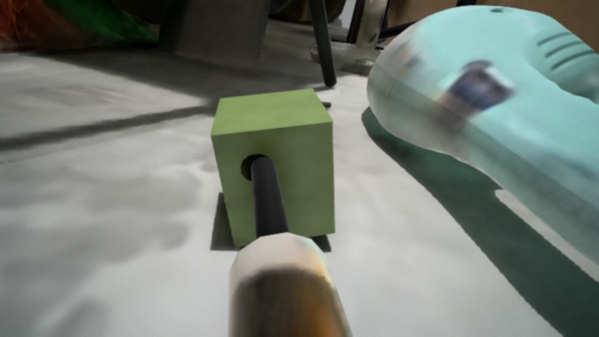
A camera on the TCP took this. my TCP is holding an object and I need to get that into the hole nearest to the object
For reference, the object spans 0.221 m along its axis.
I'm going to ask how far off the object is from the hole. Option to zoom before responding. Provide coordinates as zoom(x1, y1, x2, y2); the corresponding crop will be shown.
zoom(180, 100, 300, 220)
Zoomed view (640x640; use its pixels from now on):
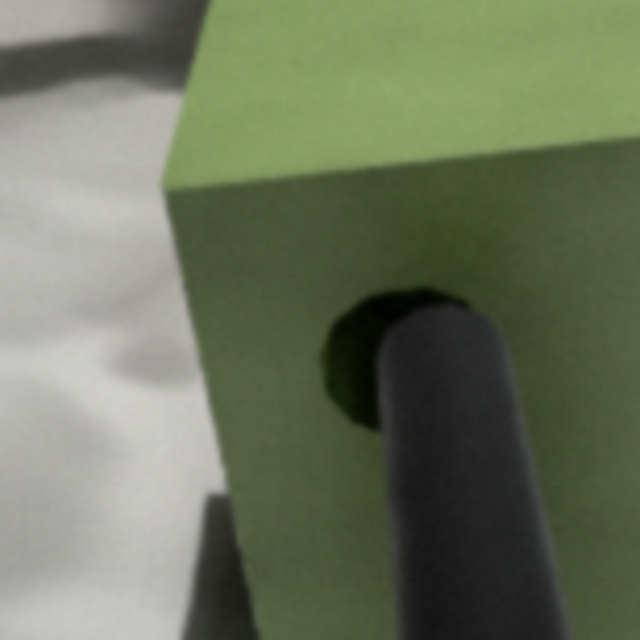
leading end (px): (443, 355)
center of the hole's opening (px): (408, 363)
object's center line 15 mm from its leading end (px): (451, 511)
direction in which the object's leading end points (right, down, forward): [-0.12, -0.47, 0.87]
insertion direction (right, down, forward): [-0.13, -0.47, 0.87]
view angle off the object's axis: 27.9°
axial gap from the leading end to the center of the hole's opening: 6.3 mm
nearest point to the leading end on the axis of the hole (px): (411, 419)
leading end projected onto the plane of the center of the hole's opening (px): (439, 301)

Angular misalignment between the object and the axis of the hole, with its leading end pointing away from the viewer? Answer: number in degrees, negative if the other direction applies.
0.0

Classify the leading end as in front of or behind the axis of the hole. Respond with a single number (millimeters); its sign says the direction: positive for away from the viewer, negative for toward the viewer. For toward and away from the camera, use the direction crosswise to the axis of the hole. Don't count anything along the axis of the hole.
-3.8

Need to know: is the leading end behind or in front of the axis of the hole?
in front

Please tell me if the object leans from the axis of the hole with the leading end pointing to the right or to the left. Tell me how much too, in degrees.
right, 0.5°
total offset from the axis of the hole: 4.2 mm
